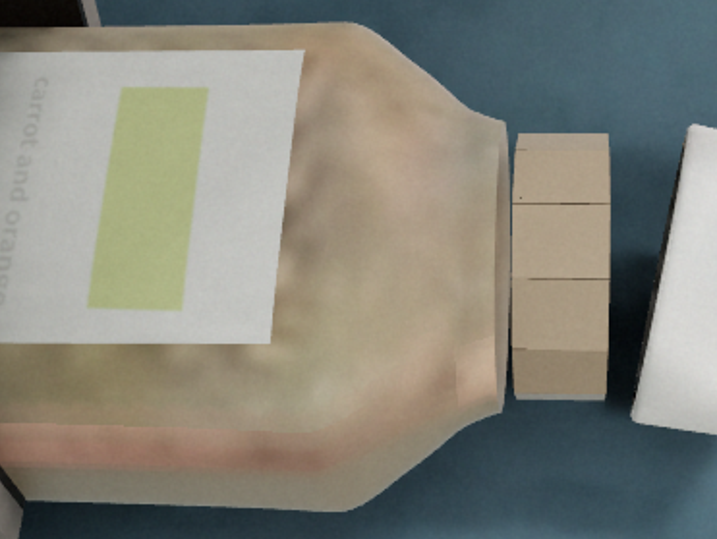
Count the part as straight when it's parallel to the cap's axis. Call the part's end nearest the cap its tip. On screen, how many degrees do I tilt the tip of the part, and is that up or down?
10°, down
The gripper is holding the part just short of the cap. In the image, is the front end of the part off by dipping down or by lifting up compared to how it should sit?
up
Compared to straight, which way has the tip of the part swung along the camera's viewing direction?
Away from the camera
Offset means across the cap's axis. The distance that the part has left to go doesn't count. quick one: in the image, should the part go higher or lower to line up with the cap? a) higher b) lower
a
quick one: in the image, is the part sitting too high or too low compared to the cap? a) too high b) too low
b
